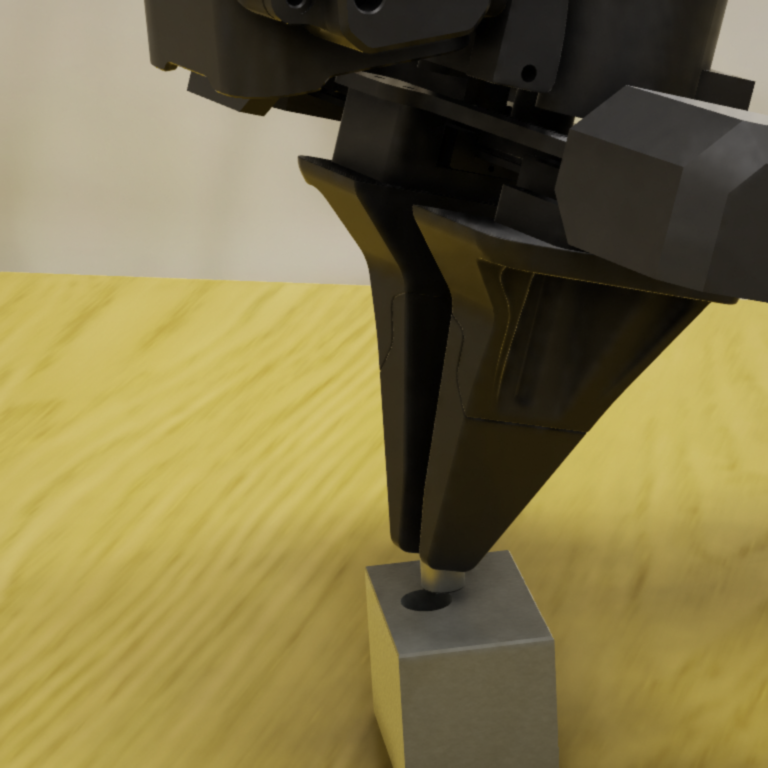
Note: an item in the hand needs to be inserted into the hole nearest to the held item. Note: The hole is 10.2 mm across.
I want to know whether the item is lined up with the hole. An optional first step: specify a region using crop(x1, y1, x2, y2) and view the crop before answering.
crop(350, 510, 490, 650)
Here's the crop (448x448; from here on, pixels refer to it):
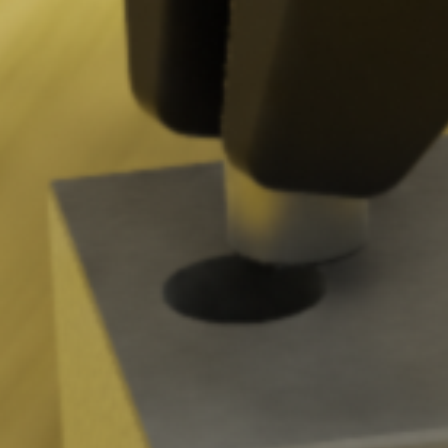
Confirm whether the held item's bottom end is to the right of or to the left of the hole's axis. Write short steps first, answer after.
Bottom at x=298, y=242, hole at x=244, y=288
Gap along the axis ≈ 1.1 mm
Pushed straight in, it lands at x=299, y=258
Its miss has a component of 56.4 px to the right
Scale that way ≈ 16.32 px/mm
Offset = 56.4 / 16.32 = 3.5 mm
Final answer: right
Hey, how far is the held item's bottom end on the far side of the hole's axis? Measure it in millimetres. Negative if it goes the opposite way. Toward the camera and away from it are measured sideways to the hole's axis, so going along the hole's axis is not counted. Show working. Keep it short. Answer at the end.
Bottom at x=298, y=242, hole at x=244, y=288
Gap along the axis ≈ 1.1 mm
Pushed straight in, it lands at x=299, y=258
Its miss has a component of 27.5 px further from the camera
Scale that way ≈ 6.86 px/mm
Offset = 27.5 / 6.86 = 4.0 mm
Final answer: 4.0
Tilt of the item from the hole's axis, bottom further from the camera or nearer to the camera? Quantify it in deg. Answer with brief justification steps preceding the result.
If it were straight, the item would be seen about 65° from end-on
It's seen about 67° from end-on
Its upper end leans 67 - 65 = 2° further from the camera, so its bottom points nearer to the camera
Final answer: 2 degrees nearer
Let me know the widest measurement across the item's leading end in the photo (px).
139
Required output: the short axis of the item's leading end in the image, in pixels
55
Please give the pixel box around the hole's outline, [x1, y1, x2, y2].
[161, 253, 328, 324]
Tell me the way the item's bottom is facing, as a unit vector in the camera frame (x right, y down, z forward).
[0.05, 0.95, 0.32]
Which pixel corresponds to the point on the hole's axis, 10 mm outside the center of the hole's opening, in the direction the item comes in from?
x=236, y=138
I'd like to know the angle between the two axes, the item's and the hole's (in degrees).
2
